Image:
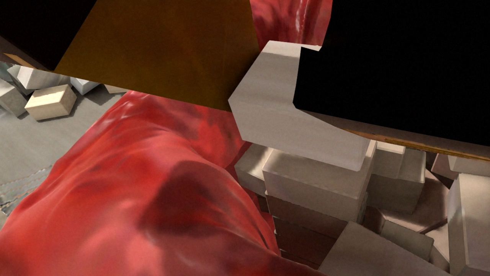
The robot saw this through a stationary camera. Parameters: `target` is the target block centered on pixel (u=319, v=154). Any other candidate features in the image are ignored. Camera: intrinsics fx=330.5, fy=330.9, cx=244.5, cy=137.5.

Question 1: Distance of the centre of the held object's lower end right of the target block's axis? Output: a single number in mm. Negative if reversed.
-2
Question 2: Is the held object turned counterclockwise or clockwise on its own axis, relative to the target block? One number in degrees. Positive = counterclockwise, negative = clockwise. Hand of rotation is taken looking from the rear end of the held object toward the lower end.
-0.7
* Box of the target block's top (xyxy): [260, 119, 378, 199]
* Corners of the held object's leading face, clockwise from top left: (276, 81), (385, 100), (359, 173), (241, 140)
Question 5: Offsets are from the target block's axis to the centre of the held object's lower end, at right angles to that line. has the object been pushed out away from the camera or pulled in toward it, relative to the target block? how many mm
pulled in toward the camera, 7 mm
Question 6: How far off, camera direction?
7 mm too close to the camera.
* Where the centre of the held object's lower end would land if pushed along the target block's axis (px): (313, 170)
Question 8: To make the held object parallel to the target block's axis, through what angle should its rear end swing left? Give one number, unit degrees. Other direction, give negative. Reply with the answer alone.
-2.3
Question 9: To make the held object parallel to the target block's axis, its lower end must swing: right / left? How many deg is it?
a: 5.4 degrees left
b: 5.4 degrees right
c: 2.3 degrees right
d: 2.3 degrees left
d
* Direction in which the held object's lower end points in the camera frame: [0.22, 0.62, 0.75]
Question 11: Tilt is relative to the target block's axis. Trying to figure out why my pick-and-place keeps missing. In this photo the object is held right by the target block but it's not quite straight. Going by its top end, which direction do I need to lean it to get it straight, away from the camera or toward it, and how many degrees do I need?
Away from the camera, 3.7°
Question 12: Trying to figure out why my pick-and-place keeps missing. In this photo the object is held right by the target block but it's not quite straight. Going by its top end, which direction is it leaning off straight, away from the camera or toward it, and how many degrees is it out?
Toward the camera, 3.7°
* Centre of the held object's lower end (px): (312, 121)
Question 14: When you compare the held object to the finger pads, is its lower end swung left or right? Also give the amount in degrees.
Can't tell exactly from this view: probably between 28.0 degrees left and 5.0 degrees right. A closer look or another angle would help.
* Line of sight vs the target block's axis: 39.5 degrees
